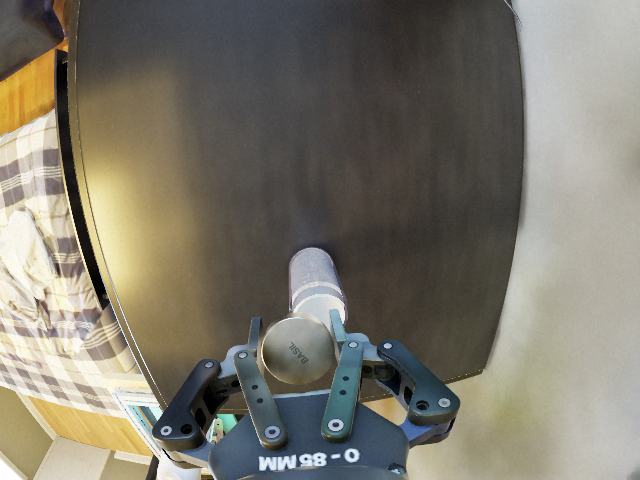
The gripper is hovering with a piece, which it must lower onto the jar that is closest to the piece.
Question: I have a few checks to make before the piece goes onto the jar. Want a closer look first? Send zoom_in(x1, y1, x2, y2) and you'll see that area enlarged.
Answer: zoom_in(250, 250, 410, 410)
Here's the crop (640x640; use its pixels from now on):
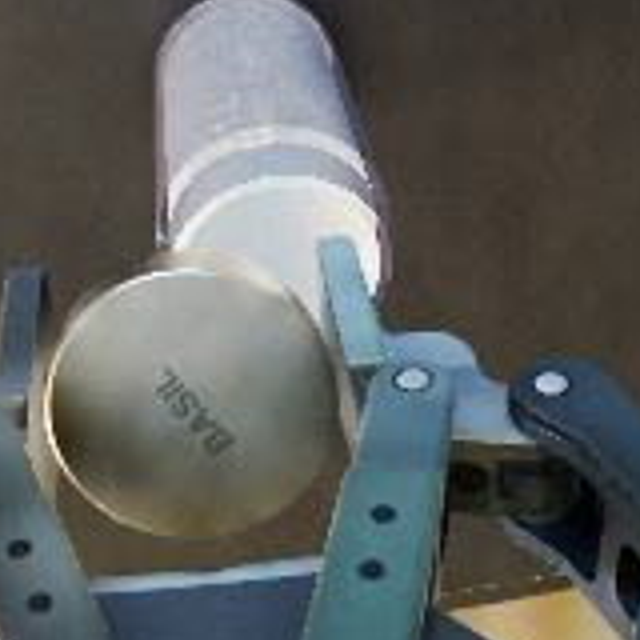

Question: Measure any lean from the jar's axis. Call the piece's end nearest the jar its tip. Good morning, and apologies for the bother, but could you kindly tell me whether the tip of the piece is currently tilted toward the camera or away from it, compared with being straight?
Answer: Away

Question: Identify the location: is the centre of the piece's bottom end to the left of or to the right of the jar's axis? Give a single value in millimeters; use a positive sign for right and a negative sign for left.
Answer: -17.3

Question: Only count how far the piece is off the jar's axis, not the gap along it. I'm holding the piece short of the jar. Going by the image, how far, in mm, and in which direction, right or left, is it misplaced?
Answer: 17.3 mm, left

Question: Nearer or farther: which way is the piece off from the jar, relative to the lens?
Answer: Farther

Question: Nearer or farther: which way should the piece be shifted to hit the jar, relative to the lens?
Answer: Nearer
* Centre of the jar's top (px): x=275, y=235
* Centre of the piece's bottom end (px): x=190, y=381
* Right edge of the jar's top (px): x=388, y=221
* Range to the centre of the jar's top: 22.2 cm
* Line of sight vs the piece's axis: 19 degrees
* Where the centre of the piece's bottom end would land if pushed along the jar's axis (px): x=183, y=259
